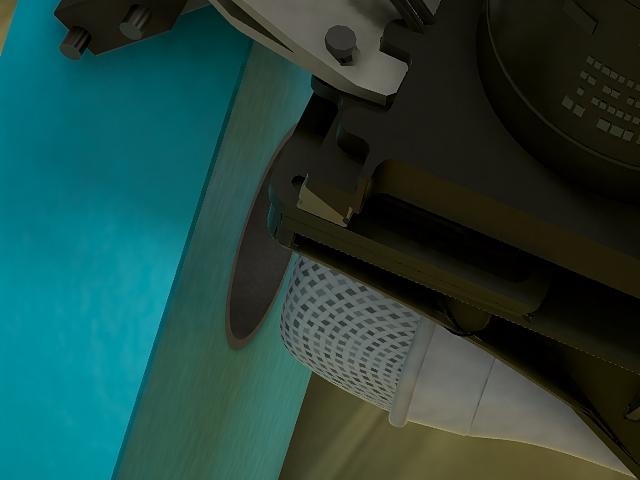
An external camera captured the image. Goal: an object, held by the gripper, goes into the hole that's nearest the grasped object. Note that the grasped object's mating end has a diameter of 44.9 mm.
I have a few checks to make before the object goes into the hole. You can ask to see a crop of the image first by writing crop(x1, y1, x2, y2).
crop(100, 30, 480, 410)
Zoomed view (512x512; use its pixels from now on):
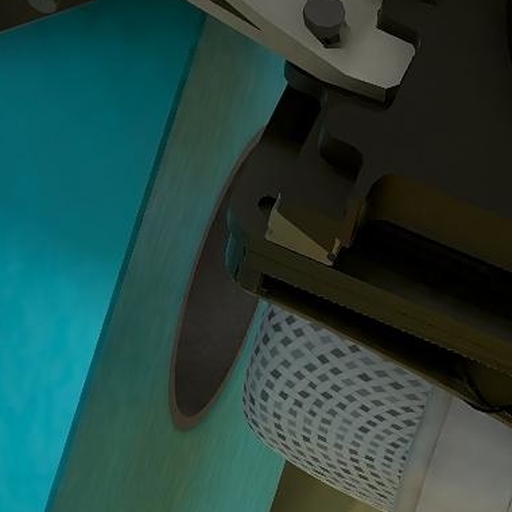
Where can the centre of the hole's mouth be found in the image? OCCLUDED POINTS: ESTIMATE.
(231, 276)
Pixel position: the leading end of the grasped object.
(268, 313)
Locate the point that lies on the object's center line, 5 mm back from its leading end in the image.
(297, 324)
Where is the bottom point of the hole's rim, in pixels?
(187, 417)
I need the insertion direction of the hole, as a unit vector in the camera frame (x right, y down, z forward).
[-0.93, -0.29, 0.21]
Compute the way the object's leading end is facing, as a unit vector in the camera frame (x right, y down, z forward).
[-0.93, -0.35, 0.13]
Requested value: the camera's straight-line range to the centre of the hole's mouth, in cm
43.0 cm
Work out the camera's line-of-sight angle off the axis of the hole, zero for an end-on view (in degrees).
76
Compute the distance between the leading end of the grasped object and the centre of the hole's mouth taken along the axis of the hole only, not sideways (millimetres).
8.5
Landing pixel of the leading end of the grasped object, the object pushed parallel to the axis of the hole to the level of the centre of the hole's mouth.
(219, 298)
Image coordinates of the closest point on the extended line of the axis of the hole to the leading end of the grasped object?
(280, 292)
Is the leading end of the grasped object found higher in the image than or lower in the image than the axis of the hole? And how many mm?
3.9 mm lower
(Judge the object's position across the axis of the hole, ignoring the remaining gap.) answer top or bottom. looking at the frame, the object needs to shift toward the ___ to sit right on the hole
top
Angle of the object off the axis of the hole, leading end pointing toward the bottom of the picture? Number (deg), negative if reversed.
-3
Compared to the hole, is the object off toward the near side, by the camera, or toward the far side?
Toward the near side, 3.6 mm.
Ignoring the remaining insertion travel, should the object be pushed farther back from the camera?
Yes.
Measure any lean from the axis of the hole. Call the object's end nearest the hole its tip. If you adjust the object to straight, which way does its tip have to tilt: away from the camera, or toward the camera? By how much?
Away from the camera, 5 degrees
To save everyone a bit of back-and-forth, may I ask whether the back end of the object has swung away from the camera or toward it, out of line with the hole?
Away
